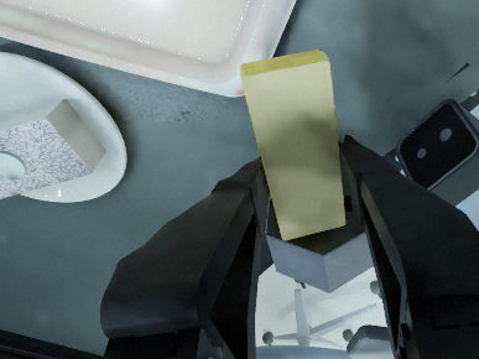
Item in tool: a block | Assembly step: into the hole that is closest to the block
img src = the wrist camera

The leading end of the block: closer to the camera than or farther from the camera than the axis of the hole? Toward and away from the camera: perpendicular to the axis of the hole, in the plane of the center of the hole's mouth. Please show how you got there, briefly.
Leading end at [312, 225], hole at [321, 206]
Gap along the axis ≈ 2.5 mm
Pushed straight in, it lands at [313, 229]
Its miss has a component of 21.4 px closer to the camera
Scale that way ≈ 1.55 px/mm
Offset = 21.4 / 1.55 = 13.8 mm
Answer: Closer
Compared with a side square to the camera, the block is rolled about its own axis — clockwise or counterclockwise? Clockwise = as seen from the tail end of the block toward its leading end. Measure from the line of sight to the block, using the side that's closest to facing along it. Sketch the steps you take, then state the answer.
Across its leading end, its midline runs from [281, 233] to [343, 218]
Square to the camera, that would run from [280, 231] to [343, 219]
So it's rolled about 5° counterclockwise
Answer: Counterclockwise
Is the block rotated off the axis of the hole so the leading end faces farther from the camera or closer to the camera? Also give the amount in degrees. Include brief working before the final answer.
If it were straight, the block would be seen about 43° from end-on
It's seen about 43° from end-on
Its tail end leans 43 - 43 = 0°
Answer: 0 degrees
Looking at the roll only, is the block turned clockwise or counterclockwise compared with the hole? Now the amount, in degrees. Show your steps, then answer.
Across its leading end, its midline runs from [281, 233] to [343, 218]
Matched to the hole, that would run from [280, 228] to [344, 222]
So it's rolled about 12° counterclockwise
Answer: 12 degrees counterclockwise
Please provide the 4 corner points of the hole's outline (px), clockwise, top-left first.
[291, 201], [350, 195], [353, 211], [290, 217]
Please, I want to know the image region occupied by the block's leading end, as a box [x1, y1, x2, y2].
[279, 210, 346, 241]
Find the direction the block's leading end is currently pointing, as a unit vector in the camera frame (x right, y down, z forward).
[0.10, 0.77, 0.63]
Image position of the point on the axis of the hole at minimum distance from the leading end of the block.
[320, 202]
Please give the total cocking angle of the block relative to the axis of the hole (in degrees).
1
